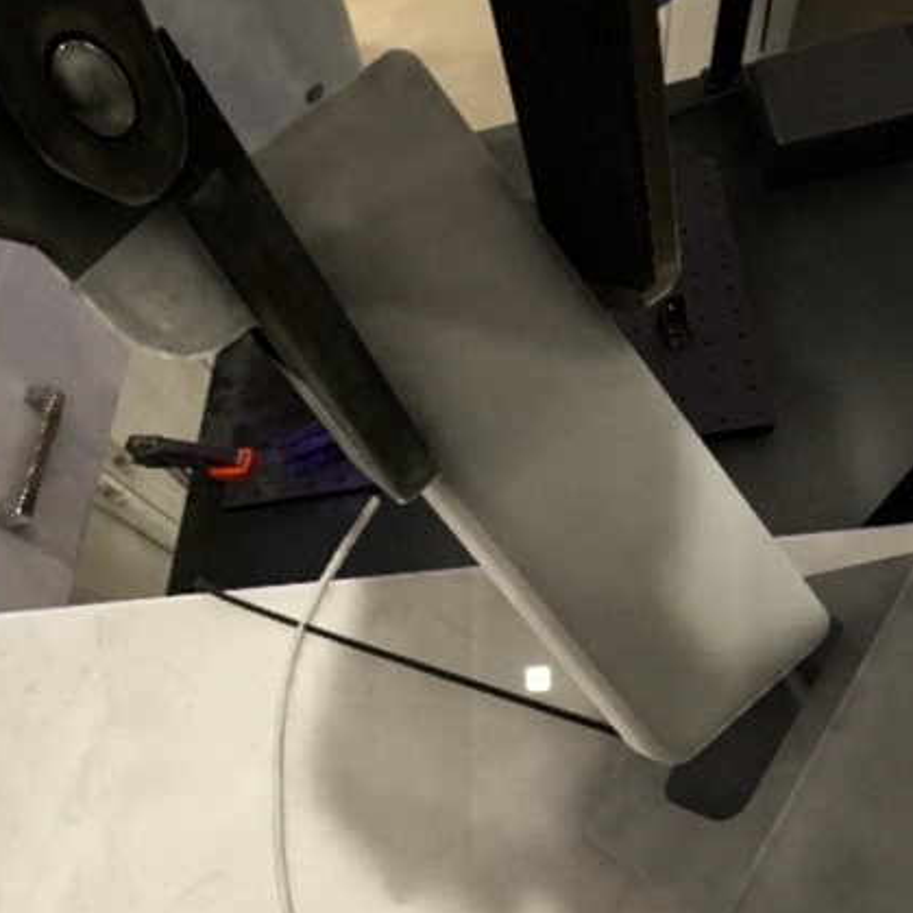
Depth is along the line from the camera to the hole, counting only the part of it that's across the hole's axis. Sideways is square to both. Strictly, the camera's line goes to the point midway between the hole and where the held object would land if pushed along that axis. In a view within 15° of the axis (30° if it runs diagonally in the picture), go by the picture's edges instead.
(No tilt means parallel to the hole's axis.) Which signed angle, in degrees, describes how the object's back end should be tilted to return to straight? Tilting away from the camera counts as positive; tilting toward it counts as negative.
-8°

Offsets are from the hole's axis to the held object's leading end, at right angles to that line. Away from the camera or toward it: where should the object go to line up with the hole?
Away from it

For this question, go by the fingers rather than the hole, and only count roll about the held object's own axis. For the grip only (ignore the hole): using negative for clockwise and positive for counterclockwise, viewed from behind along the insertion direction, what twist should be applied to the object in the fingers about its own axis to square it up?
-2°

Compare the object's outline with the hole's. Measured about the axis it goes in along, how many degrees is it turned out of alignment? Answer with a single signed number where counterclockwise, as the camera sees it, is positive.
-7 degrees

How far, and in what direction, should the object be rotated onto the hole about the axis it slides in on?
7 degrees counterclockwise

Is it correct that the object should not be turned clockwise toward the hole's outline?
Yes

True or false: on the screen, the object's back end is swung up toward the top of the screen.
True

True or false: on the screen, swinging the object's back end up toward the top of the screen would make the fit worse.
True
